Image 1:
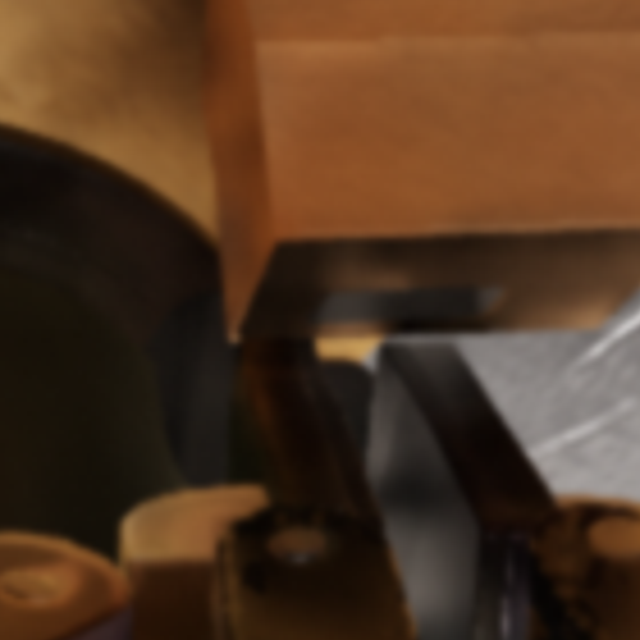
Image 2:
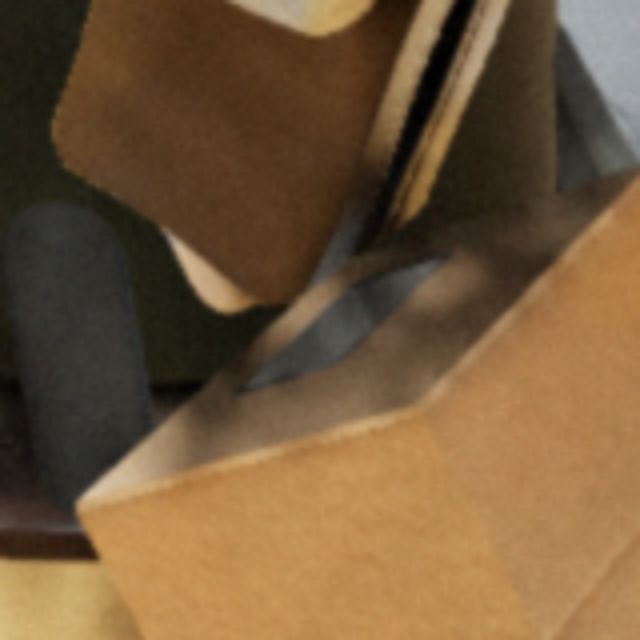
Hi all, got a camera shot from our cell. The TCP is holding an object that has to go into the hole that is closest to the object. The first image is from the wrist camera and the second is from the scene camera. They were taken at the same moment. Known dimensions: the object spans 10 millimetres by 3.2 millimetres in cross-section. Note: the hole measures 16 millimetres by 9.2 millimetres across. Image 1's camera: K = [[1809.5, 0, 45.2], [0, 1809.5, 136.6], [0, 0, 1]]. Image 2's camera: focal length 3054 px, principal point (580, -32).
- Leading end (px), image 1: (330, 360)
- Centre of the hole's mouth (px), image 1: (408, 305)
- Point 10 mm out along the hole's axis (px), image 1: (422, 412)
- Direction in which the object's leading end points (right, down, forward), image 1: [0.01, -0.93, 0.37]
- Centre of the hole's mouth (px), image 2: (346, 321)
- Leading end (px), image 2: (256, 300)
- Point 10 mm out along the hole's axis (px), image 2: (280, 198)
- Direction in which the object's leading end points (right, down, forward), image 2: [0.43, 0.90, 0.11]
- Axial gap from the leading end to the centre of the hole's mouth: 1.9 mm
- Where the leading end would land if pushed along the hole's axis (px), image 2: (268, 323)
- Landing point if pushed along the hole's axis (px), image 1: (328, 341)

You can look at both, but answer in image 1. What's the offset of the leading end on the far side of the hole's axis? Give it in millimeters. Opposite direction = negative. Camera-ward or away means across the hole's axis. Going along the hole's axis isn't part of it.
9.8

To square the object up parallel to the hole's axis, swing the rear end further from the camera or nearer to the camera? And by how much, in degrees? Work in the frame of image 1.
0°

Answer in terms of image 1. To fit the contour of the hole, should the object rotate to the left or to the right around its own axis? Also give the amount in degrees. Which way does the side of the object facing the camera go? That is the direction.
12° right

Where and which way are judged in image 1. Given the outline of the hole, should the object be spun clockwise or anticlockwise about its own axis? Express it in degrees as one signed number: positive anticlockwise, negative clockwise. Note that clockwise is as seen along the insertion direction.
-12

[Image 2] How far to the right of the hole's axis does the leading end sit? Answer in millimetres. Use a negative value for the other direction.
-5.0

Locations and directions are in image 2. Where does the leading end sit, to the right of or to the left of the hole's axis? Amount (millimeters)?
5.0 mm left
